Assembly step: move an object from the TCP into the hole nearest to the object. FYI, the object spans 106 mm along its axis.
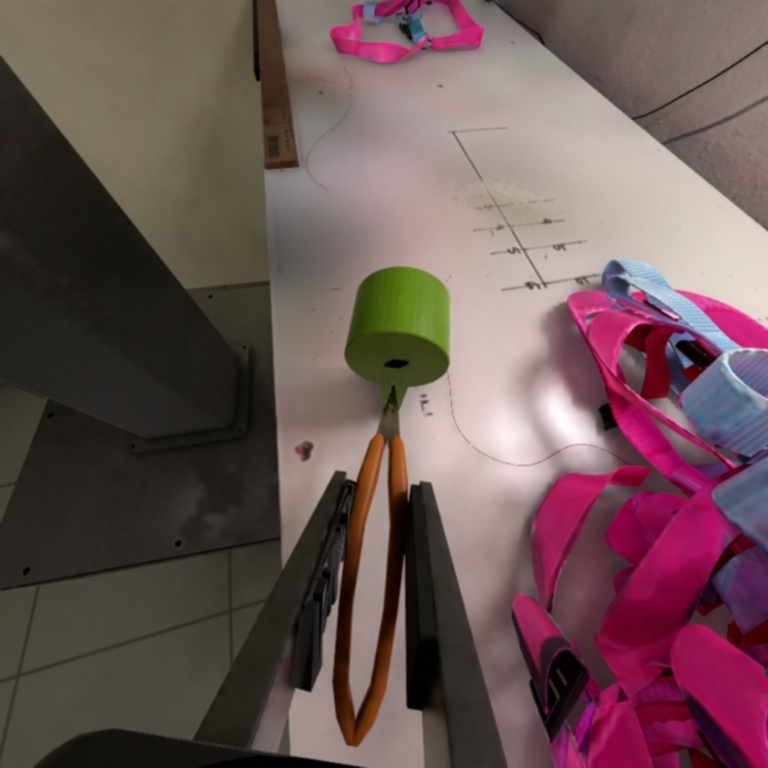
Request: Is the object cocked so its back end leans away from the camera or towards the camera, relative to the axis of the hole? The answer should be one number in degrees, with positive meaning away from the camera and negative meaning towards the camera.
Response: -7
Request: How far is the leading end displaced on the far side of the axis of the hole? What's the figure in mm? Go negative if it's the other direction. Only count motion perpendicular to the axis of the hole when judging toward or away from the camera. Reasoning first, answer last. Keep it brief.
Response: Leading end at [394, 382], hole at [396, 363]
Gap along the axis ≈ 4.8 mm
Pushed straight in, it lands at [395, 373]
Its miss has a component of 9.3 px away from the camera
Scale that way ≈ 1.15 px/mm
Offset = 9.3 / 1.15 = 8.1 mm
Final answer: 8.1
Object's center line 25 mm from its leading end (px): [388, 434]
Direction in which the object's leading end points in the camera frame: [0.11, -0.83, 0.55]
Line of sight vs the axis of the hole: 59 degrees
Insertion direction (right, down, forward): [0.11, -0.88, 0.45]
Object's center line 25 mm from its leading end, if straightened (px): [388, 436]
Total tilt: 7 degrees
